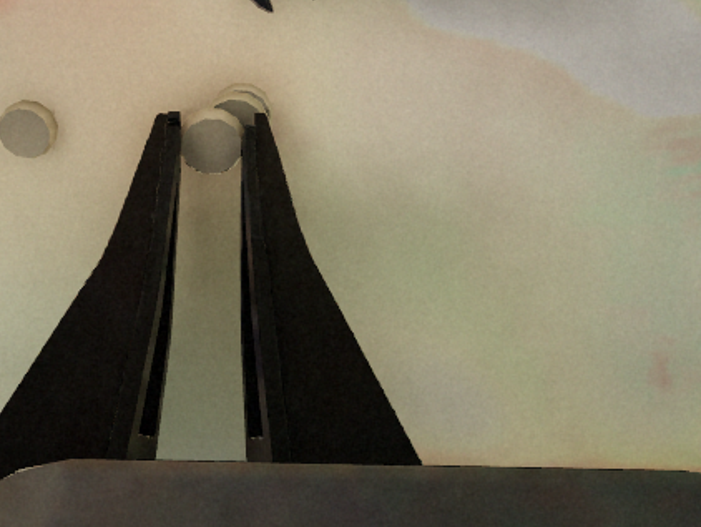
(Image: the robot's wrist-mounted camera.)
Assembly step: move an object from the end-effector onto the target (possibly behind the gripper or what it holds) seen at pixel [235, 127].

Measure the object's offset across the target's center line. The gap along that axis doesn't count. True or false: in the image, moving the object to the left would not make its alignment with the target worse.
False

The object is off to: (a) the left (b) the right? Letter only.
a

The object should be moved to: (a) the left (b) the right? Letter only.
b

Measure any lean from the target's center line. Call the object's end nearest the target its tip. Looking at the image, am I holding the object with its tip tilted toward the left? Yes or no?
Yes

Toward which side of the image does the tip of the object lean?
Left

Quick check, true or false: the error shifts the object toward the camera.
False

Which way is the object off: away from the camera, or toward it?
away

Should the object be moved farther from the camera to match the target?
No
